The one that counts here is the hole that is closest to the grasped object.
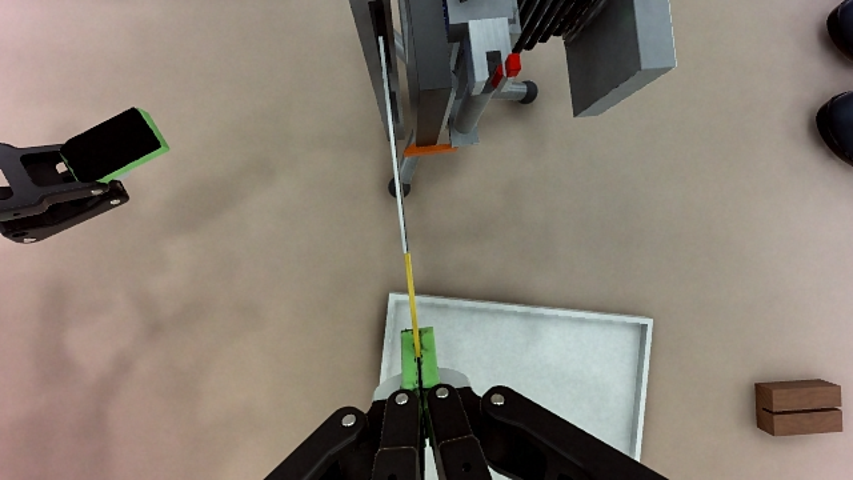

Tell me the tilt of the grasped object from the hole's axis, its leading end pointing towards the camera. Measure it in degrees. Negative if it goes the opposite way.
-1.1
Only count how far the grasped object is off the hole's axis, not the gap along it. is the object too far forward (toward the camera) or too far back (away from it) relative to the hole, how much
too far forward, 1.8 mm
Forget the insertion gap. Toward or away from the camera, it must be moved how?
Away from the camera
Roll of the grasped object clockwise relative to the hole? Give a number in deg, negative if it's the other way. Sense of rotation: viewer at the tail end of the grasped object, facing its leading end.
0.5
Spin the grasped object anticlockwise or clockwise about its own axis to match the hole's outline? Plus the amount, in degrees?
0.5° anticlockwise
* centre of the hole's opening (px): (382, 43)
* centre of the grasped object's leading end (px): (386, 71)
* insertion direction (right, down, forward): [-0.12, -0.99, 0.00]
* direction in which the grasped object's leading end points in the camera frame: [-0.11, -0.99, 0.02]
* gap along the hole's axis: 14.8 mm
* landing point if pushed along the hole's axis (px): (382, 41)
